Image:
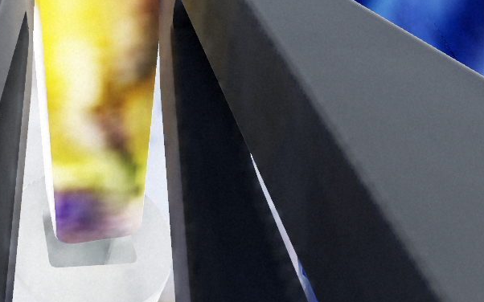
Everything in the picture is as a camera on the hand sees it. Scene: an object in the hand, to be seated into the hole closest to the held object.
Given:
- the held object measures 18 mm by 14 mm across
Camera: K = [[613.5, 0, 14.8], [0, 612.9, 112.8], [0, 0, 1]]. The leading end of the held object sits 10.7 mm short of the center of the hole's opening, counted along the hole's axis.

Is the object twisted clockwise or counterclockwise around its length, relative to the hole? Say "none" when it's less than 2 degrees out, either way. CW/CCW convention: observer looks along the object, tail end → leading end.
none
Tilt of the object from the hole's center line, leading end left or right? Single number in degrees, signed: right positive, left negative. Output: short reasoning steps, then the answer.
Leading end at (92,215)
50 mm back along its center line: (92,27)
If it were straight, that would be at (137,30)
The difference has a component of 44.2 px left
At about 6.45 px/mm, that's 44.2 / 6.45 = 6.9 mm
Its tail end leans asin(6.9 / 50) = 8° that way, so its leading end points right
Final answer: 8
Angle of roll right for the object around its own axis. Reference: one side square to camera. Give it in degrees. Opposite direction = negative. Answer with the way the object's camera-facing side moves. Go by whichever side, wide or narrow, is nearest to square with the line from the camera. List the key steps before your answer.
Across its leading end, its midline runs from (55,220) to (129,210)
Square to the camera, that would run from (54,214) to (130,216)
So it's rolled about 11° right
Final answer: 11
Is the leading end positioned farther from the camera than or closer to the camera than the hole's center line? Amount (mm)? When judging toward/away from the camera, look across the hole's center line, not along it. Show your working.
Leading end at (92,215), hole at (88,234)
Gap along the axis ≈ 10.7 mm
Pushed straight in, it lands at (85,242)
Its miss has a component of 8.3 px closer to the camera
Scale that way ≈ 3.69 px/mm
Offset = 8.3 / 3.69 = 2.2 mm
Final answer: closer, 2.2 mm
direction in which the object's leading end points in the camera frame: [0.09, 0.71, 0.70]
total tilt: 8 degrees
